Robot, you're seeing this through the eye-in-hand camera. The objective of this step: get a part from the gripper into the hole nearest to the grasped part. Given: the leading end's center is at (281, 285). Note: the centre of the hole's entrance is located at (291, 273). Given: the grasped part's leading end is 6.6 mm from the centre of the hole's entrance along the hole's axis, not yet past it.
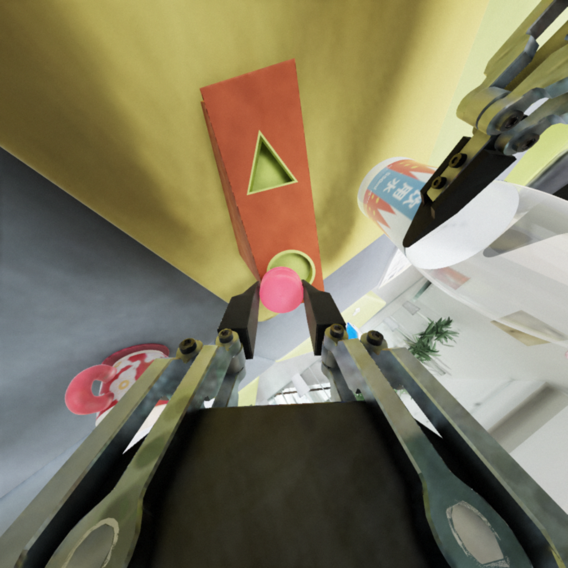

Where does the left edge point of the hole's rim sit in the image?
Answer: (269, 275)

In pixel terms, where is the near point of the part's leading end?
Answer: (279, 266)

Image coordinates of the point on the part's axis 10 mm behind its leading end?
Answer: (281, 290)

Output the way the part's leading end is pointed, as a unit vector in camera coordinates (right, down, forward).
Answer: [-0.04, -0.44, 0.90]

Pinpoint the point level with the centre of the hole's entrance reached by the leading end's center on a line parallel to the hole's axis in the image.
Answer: (281, 281)

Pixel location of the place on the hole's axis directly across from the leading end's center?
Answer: (291, 277)

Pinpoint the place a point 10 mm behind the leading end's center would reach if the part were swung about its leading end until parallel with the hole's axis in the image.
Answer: (281, 291)

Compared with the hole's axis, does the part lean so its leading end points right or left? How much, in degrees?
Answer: 1 degree left

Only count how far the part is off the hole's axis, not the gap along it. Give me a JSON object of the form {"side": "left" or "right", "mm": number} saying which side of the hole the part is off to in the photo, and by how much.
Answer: {"side": "left", "mm": 8.7}

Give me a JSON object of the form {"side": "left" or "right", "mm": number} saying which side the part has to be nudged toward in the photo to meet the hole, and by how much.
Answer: {"side": "right", "mm": 8.7}

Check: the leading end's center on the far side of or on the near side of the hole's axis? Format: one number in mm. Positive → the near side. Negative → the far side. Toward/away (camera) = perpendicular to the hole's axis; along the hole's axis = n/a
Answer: -6.2
